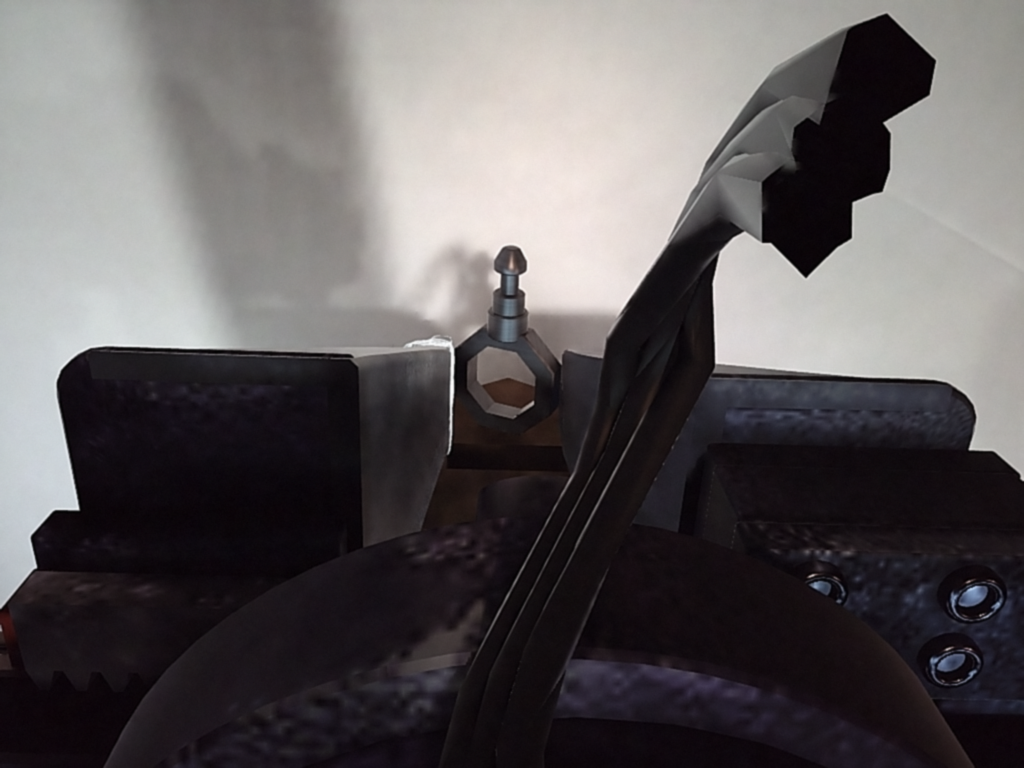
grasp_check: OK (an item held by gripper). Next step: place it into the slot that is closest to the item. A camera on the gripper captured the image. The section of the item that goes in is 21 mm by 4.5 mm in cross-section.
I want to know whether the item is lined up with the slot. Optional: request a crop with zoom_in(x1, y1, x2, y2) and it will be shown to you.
zoom_in(370, 150, 690, 470)
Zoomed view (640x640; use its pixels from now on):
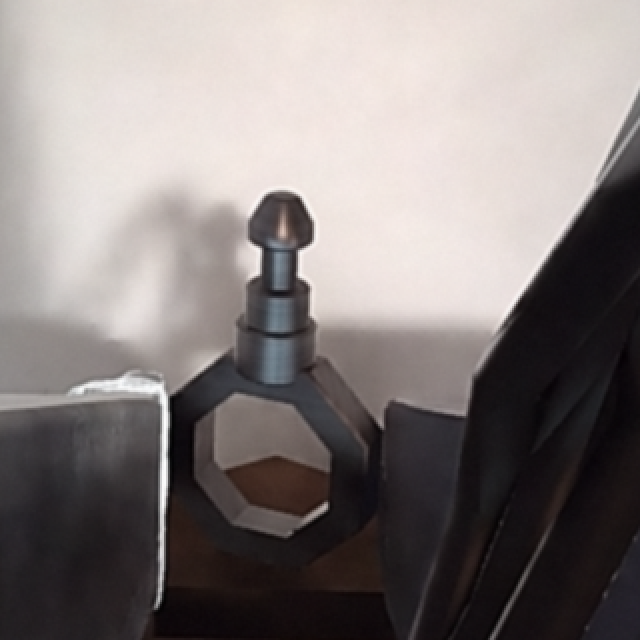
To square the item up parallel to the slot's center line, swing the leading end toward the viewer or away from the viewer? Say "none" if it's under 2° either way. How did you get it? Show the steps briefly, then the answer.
If it were straight, the item would be seen about 54° from end-on
It's seen about 60° from end-on
Its tail end leans 60 - 54 = 6° away from the viewer, so its leading end points toward the viewer
=> Away
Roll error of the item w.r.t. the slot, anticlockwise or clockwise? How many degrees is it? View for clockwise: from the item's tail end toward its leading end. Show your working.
Across its leading end, its midline runs from (212, 538) to (320, 565)
Matched to the slot, that would run from (206, 550) to (324, 553)
So it's rolled about 24° clockwise
=> Clockwise, 24°
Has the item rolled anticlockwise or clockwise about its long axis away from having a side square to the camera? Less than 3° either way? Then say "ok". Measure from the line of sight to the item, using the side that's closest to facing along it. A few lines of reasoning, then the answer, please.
Across its leading end, its midline runs from (212, 538) to (320, 565)
Square to the camera, that would run from (206, 549) to (325, 554)
So it's rolled about 22° clockwise
=> Clockwise
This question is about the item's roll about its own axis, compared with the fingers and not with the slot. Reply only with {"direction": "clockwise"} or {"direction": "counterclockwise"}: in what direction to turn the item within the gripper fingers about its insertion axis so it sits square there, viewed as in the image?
{"direction": "counterclockwise"}
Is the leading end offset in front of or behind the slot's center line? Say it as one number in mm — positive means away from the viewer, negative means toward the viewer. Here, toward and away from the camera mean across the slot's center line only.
7.2
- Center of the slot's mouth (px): (278, 614)
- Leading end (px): (266, 552)
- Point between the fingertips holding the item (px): (271, 430)
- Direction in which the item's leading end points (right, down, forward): [-0.05, 0.89, 0.45]
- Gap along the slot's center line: 2.1 mm
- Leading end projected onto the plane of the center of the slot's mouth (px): (265, 568)
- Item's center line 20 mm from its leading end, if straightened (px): (274, 375)
